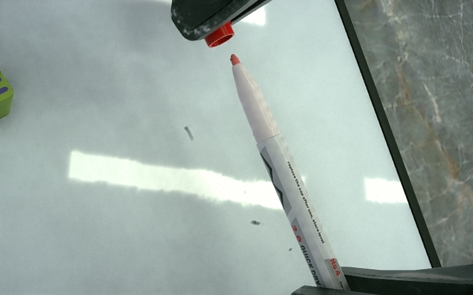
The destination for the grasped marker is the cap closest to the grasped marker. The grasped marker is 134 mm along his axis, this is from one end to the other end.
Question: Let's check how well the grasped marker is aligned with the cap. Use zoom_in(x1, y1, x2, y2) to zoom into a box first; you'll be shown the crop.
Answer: zoom_in(180, 30, 300, 150)
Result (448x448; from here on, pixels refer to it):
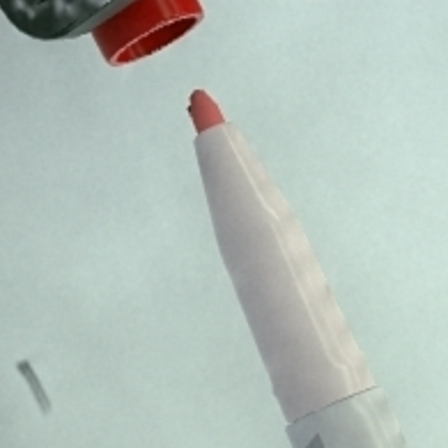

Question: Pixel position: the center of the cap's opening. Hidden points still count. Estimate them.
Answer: (156, 40)

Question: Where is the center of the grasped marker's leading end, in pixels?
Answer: (195, 90)

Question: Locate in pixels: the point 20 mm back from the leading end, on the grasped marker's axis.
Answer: (278, 283)

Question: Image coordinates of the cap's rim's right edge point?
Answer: (197, 18)

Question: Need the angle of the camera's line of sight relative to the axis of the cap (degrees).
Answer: 78.3

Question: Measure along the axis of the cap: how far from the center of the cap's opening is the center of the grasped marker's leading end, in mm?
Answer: 6.4 mm

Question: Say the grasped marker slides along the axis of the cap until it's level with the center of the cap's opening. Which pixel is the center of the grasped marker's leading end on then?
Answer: (164, 30)

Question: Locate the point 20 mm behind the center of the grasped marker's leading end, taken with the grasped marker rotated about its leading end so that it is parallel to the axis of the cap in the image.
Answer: (291, 278)

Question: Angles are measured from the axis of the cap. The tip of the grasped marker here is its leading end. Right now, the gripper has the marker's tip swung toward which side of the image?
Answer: Right

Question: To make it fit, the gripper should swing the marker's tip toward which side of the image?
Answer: Left

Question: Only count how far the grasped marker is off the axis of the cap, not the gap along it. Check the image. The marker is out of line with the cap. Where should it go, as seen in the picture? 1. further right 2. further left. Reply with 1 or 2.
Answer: 2

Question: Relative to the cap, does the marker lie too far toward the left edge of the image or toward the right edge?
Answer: It lies too far toward the right edge.

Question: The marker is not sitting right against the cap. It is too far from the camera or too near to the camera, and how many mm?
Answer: Too near to the camera, by 2.0 mm.

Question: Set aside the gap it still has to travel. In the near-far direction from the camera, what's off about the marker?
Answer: It's too near the camera.
